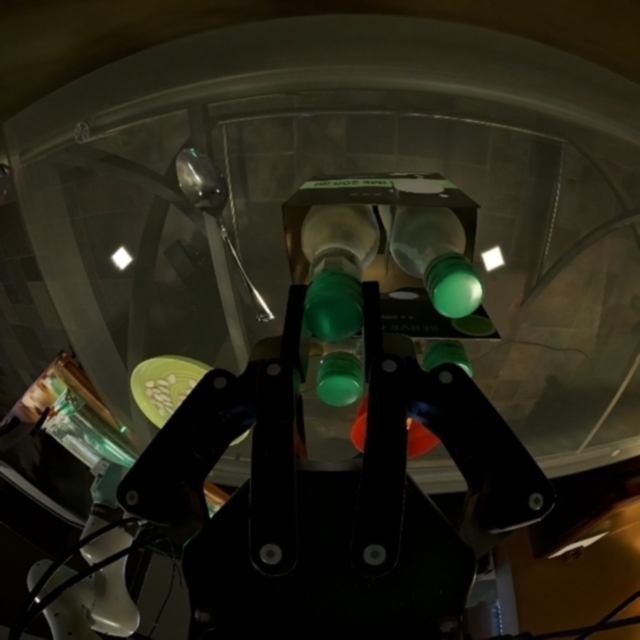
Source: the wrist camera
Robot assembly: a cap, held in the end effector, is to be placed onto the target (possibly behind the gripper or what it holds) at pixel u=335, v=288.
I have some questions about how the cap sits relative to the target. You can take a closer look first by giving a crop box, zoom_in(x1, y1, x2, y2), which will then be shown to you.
zoom_in(300, 240, 400, 340)
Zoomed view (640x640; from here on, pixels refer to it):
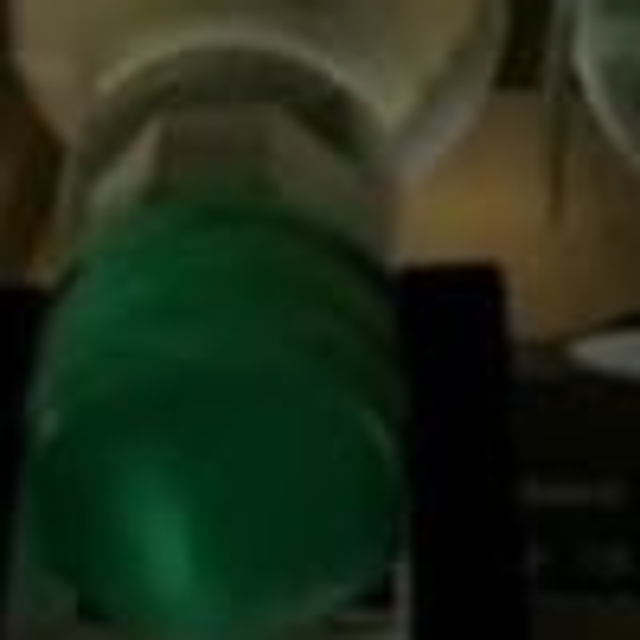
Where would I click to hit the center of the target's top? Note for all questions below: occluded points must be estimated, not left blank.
[224, 313]
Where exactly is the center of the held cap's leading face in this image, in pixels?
[230, 347]
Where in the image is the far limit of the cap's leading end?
[217, 497]
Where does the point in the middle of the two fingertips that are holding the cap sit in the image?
[229, 385]
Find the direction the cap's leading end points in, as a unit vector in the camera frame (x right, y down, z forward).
[0.07, -0.61, 0.79]
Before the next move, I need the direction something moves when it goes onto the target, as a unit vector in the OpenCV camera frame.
[0.08, -0.55, 0.83]
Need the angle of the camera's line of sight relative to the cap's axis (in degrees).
33
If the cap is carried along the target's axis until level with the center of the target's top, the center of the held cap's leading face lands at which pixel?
[231, 335]
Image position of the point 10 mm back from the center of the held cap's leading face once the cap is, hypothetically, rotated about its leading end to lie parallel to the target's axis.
[224, 424]
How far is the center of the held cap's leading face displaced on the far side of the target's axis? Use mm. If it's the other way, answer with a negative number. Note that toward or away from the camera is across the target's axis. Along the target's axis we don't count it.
+1.6
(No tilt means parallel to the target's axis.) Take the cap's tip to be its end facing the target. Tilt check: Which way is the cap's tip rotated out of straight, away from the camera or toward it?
The tip is rotated 4° toward the camera.
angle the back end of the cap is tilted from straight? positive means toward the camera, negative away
-4°
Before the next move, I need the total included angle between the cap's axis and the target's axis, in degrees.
4
